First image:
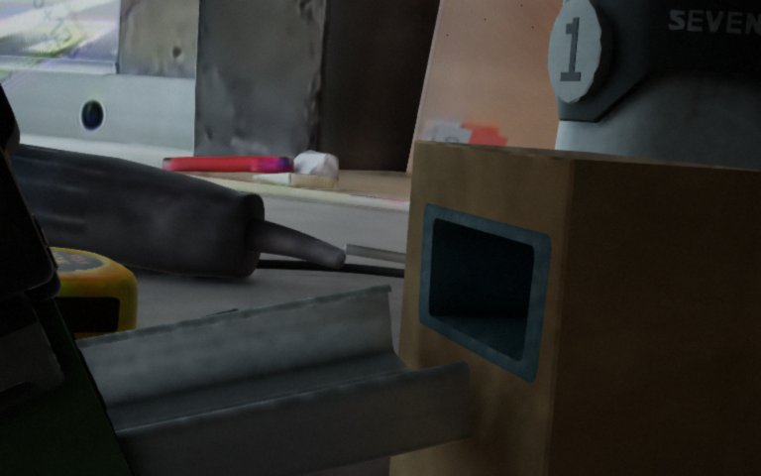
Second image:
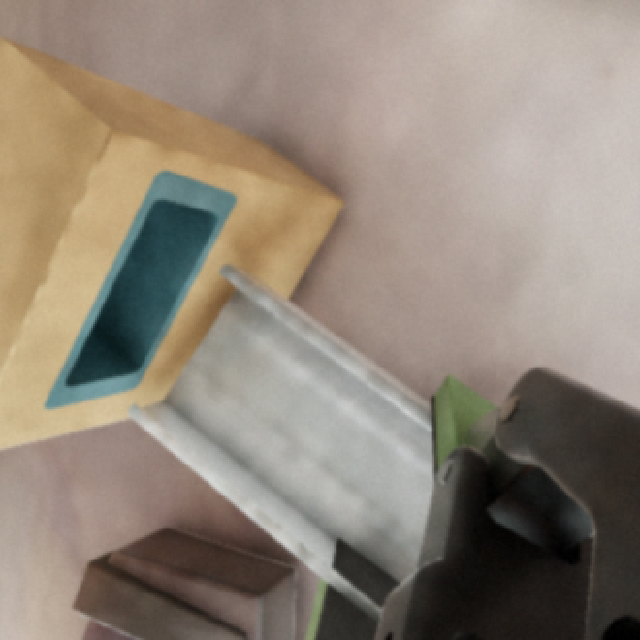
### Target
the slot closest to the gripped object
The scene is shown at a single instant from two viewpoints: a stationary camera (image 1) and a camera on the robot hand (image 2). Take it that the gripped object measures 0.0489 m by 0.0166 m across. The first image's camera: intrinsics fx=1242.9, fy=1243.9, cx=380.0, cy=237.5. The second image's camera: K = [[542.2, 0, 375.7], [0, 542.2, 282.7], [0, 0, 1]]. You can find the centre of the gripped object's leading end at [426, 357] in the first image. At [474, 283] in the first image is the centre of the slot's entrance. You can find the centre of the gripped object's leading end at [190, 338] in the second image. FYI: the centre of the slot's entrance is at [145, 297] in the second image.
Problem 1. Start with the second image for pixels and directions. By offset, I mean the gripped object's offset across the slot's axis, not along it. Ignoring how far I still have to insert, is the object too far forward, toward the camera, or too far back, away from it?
It's too far back.
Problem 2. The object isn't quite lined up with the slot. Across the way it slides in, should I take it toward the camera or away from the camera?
toward
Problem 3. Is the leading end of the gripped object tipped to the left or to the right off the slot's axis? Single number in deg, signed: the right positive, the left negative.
-7
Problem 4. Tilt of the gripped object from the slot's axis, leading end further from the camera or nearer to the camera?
Nearer
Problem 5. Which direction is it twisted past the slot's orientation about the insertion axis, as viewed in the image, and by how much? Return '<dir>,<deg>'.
clockwise,10
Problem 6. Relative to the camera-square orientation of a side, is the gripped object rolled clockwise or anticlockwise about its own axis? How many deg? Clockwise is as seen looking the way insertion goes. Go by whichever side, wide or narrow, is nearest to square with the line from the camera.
Anticlockwise, 20°
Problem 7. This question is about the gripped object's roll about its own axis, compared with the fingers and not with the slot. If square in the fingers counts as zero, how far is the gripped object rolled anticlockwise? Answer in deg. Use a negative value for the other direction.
-11
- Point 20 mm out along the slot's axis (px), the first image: [378, 280]
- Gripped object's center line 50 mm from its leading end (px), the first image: [185, 405]
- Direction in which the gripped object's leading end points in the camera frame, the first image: [0.95, -0.16, 0.28]
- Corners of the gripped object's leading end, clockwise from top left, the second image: [225, 262], [251, 267], [161, 404], [124, 415]
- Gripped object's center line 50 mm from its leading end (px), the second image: [334, 450]
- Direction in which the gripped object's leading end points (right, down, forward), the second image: [-0.81, -0.56, 0.18]
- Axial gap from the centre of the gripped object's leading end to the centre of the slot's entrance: 5 mm
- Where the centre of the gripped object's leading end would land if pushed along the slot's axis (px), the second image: [179, 326]
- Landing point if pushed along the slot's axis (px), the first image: [450, 357]
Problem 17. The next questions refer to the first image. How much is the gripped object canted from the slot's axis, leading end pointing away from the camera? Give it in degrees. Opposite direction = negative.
-2
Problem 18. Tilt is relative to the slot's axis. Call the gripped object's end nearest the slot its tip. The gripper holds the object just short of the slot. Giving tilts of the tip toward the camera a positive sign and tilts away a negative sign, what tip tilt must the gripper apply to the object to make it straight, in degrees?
-2°
